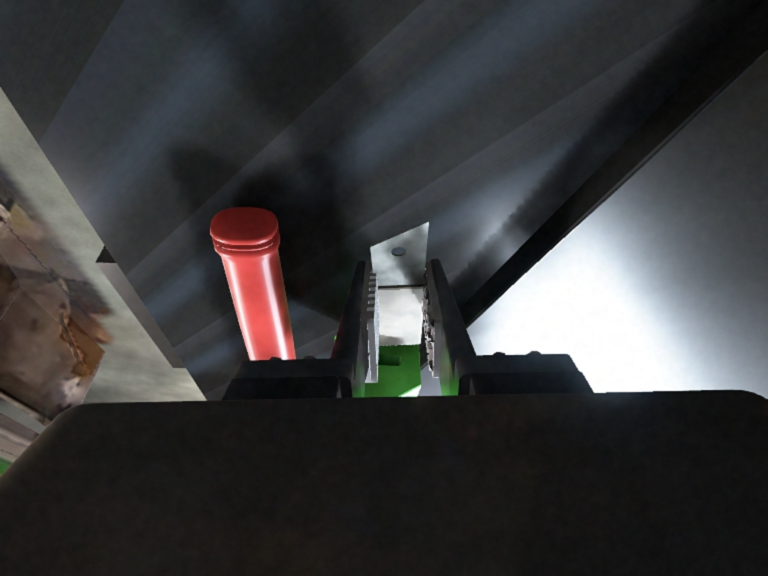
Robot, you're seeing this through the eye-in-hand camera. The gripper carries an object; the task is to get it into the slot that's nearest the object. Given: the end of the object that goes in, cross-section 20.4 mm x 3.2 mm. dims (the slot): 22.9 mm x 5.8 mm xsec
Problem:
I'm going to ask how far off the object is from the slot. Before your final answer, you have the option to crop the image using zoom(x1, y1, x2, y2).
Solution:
zoom(280, 210, 470, 400)
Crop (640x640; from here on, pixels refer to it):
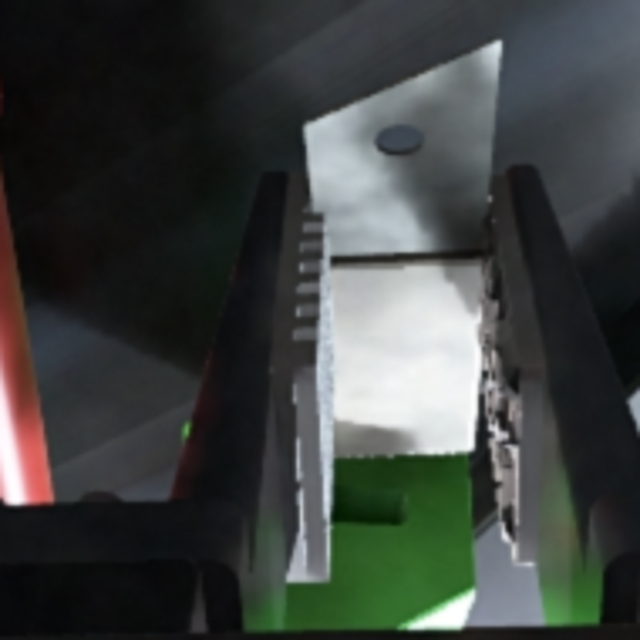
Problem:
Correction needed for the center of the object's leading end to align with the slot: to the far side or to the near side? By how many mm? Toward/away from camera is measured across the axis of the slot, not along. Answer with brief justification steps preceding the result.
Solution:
Leading end at (399, 450), slot at (327, 503)
Gap along the axis ≈ 8.4 mm
Pushed straight in, it lands at (392, 479)
Its miss has a component of 37.8 px to the far side
Scale that way ≈ 6.29 px/mm
Offset = 37.8 / 6.29 = 6.0 mm
Answer: near side, 6.0 mm
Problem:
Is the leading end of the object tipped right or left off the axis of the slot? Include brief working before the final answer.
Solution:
Leading end at (399, 450)
50 mm back along its center line: (408, 256)
If it were straight, that would be at (455, 228)
The difference has a component of 40.1 px left
At about 9.14 px/mm, that's 40.1 / 9.14 = 4.4 mm
Its rear end leans asin(4.4 / 50) = 5° that way, so its leading end points right
Answer: right
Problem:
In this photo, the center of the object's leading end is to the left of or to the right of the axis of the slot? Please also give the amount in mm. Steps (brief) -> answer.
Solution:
Leading end at (399, 450), slot at (327, 503)
Gap along the axis ≈ 8.4 mm
Pushed straight in, it lands at (392, 479)
Its miss has a component of 58.3 px right
Scale that way ≈ 7.07 px/mm
Offset = 58.3 / 7.07 = 8.2 mm
Answer: right, 8.2 mm
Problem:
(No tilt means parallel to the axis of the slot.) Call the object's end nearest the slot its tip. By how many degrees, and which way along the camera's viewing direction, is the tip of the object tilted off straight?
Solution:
6° away from the camera
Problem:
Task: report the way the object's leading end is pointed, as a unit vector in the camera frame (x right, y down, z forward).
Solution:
[0.01, 0.53, 0.85]
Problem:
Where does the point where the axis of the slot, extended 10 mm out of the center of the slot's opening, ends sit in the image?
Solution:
(333, 469)
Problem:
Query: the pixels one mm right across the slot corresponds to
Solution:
7.1
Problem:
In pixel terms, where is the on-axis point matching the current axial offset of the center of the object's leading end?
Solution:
(332, 475)
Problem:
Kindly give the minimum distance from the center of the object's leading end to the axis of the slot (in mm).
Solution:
10.2 mm
